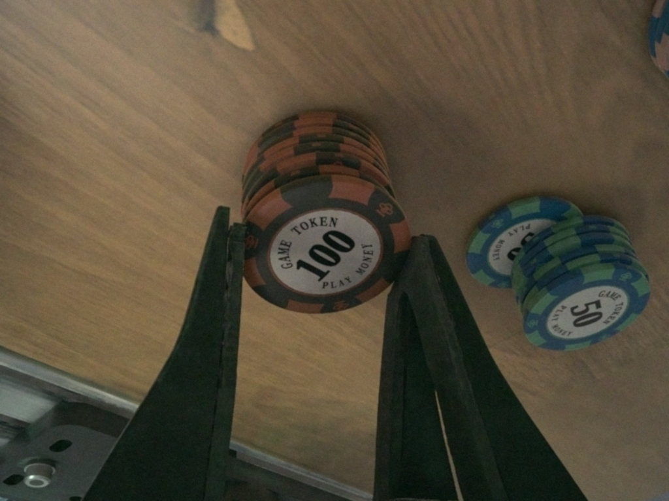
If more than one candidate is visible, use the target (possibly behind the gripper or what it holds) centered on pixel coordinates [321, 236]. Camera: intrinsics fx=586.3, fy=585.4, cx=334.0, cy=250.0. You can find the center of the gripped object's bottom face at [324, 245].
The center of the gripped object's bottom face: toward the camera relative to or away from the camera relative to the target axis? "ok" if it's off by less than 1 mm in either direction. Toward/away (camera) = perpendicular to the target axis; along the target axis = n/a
Toward
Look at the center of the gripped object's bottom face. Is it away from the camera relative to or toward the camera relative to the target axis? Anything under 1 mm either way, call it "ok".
Toward
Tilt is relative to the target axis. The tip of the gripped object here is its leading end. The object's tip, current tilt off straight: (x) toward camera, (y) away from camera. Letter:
y
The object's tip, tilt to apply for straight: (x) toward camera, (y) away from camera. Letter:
x
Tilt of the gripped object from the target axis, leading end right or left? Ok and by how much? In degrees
Left, 1 degree
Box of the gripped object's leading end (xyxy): [237, 173, 408, 306]
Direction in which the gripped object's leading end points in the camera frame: [-0.13, -0.65, 0.75]
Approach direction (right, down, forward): [-0.12, -0.70, 0.71]
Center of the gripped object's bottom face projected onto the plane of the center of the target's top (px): [319, 217]
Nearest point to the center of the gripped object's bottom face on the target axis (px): [325, 265]
